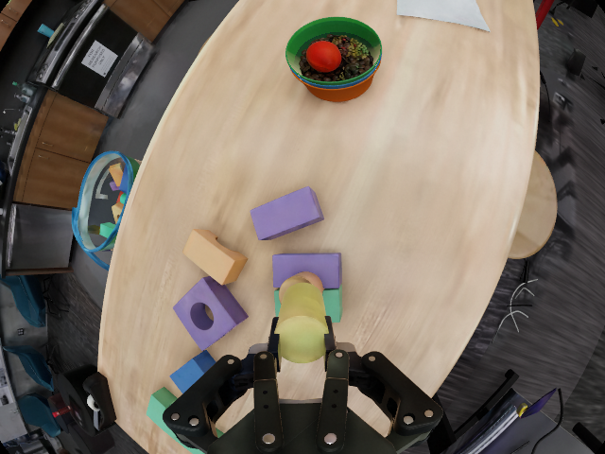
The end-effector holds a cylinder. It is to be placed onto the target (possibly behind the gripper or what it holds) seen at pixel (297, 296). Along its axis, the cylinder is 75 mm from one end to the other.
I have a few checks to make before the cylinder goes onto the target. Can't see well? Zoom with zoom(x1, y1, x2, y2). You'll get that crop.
zoom(240, 250, 360, 370)
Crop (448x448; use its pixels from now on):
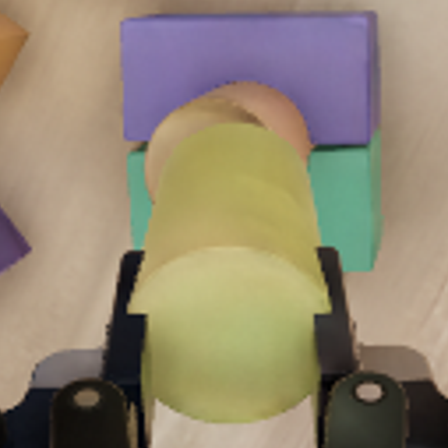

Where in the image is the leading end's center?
[234, 193]

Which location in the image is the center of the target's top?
[213, 174]

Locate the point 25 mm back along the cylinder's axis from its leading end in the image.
[233, 233]

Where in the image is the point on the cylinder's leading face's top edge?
[234, 121]

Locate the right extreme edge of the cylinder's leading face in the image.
[310, 190]

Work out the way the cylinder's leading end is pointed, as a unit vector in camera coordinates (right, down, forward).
[0.01, -0.09, 1.00]

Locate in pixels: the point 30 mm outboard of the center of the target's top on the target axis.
[181, 200]

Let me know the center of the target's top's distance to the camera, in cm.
25.0 cm

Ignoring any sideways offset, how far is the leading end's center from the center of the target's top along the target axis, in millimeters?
Can't tell exactly at this size: about 0 to 13 mm. A closer look would settle it.

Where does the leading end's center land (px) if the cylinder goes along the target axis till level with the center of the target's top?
[240, 186]

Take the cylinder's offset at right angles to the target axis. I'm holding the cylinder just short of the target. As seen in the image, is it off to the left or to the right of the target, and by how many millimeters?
To the right, 7.3 mm

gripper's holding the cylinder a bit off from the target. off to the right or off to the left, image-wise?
to the right

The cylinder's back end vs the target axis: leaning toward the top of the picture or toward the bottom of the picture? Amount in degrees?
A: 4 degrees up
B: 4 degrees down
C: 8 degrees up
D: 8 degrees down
D

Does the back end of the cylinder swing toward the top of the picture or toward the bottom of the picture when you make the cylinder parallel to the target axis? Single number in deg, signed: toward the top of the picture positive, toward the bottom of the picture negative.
+8

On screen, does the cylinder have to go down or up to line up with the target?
Up

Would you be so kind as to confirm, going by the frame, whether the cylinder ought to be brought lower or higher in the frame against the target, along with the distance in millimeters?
Higher, 3.0 mm

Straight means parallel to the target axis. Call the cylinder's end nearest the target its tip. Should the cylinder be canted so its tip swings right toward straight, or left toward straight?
Right

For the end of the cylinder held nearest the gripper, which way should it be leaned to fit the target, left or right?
left
